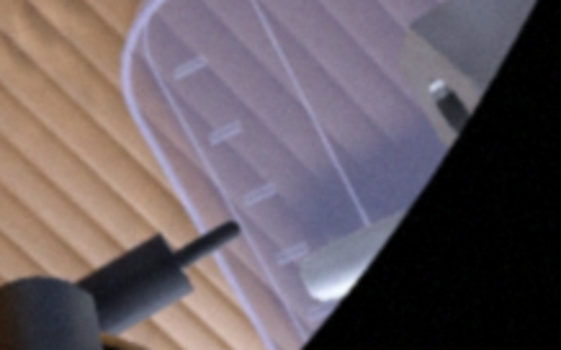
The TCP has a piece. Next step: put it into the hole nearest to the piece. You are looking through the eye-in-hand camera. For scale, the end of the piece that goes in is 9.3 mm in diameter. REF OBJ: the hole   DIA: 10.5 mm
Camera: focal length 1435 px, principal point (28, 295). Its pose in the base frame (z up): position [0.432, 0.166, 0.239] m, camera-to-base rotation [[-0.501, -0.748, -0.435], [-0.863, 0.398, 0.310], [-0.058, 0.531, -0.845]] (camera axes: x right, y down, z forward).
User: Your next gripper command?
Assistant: Tilt the piece's back end 3 deg toward the bottom of the picture and 5 deg to the near side, pivoting on its leading end. Move the piece 0.0030 m toward the bottom of the picture. Then slide it straight in.

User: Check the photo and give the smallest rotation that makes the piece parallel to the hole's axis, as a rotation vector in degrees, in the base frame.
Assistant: [6, 0, 0]

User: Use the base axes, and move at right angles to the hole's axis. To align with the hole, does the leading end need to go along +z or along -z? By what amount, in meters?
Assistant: +z, 0.0015 m

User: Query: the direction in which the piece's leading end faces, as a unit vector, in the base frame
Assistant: [0.00, -0.98, -0.22]
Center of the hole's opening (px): (454, 111)
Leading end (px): (240, 225)
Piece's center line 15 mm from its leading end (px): (142, 282)
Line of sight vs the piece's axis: 88 deg
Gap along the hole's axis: 0.0318 m
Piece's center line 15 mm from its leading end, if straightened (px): (145, 287)
